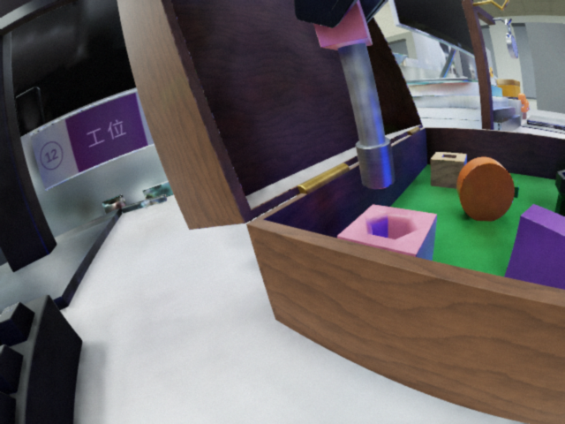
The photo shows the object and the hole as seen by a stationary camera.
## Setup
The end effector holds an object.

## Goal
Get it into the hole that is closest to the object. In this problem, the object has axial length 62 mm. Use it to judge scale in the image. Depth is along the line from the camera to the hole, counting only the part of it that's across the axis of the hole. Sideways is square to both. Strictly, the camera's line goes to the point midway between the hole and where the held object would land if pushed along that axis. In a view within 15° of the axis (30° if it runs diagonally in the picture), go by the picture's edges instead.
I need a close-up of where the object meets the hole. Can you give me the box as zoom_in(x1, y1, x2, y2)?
zoom_in(210, 0, 480, 270)
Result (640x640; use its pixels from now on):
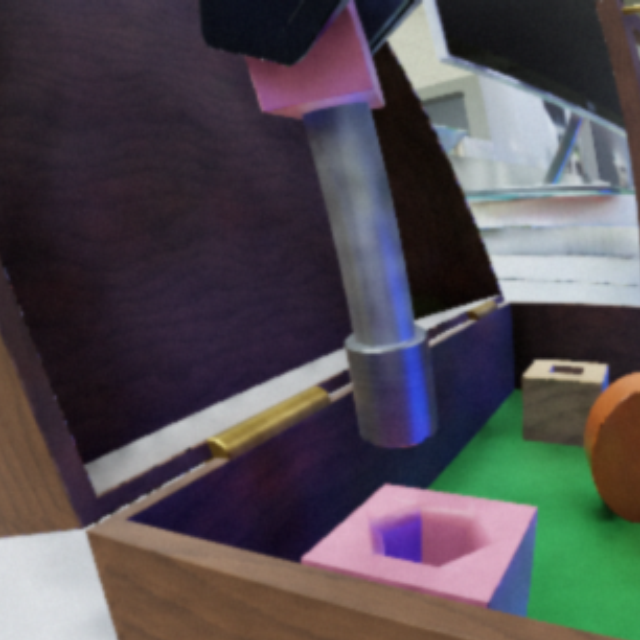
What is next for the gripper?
Tilt the object's top 3 degrees right and 9 degrees away from the camera, pivoting on its lower end. Move the object 3.6 mm right and 7.9 mm toward the camera. Then guide it straight in.
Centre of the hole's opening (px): (428, 531)
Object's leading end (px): (399, 429)
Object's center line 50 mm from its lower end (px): (321, 62)
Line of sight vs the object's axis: 63 degrees
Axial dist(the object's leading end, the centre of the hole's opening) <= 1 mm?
No
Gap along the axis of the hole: 12.1 mm
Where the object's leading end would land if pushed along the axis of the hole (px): (403, 507)
